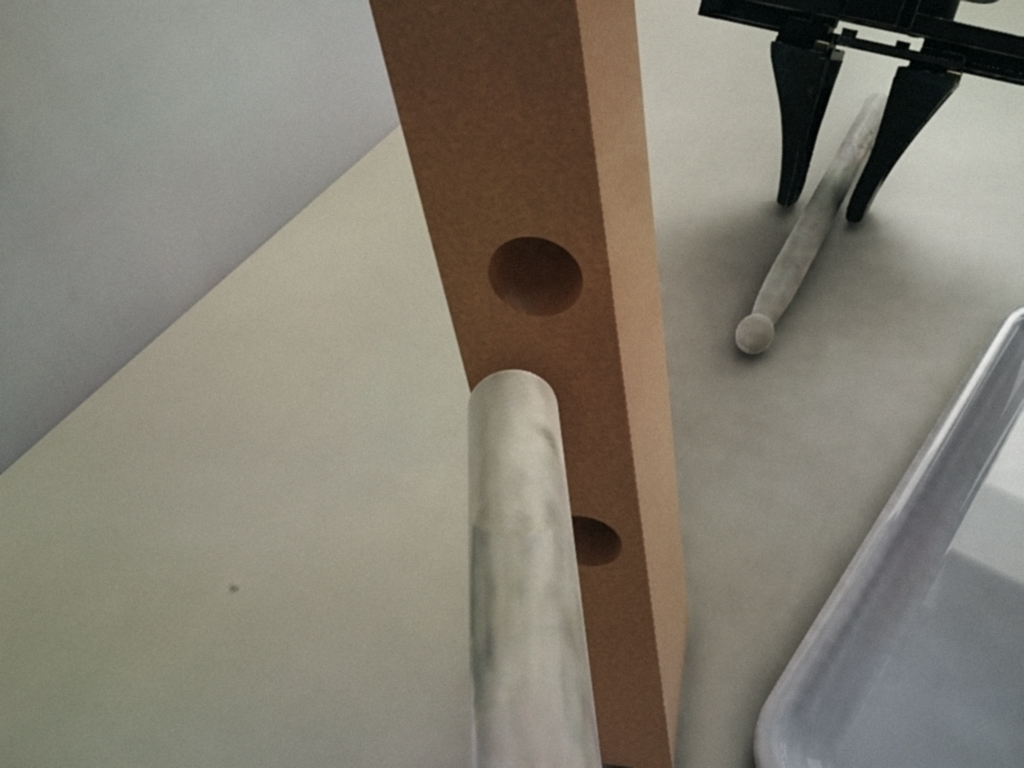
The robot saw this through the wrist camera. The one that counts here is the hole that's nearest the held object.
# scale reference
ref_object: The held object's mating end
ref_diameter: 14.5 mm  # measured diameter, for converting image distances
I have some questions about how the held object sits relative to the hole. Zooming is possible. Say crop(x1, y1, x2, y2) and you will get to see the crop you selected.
crop(250, 140, 760, 650)
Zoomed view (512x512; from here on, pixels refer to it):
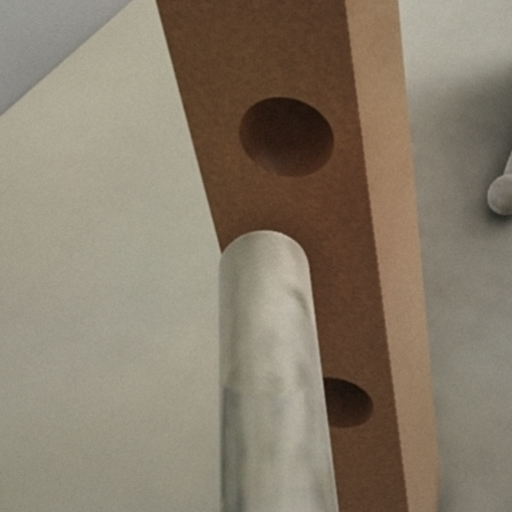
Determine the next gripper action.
Tilt the held object's rear end 12.7° to the left and 9.0° further from the camera, pivoting on its leading end. Move the held object 3 mm to the left and 9 mm nearer to the camera. Then guide it straight in.
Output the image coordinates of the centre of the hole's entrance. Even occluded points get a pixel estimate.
[286, 138]
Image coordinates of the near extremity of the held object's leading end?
[272, 226]
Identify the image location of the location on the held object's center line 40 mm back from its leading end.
[274, 448]
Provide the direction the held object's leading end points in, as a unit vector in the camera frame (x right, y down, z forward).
[-0.04, -0.60, 0.80]
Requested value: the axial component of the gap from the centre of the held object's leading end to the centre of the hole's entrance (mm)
21 mm
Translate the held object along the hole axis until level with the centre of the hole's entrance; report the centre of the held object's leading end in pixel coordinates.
[288, 180]
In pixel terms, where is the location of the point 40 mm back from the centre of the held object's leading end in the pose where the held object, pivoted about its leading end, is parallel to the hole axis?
[198, 461]
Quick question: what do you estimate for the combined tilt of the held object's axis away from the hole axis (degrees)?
15.5°
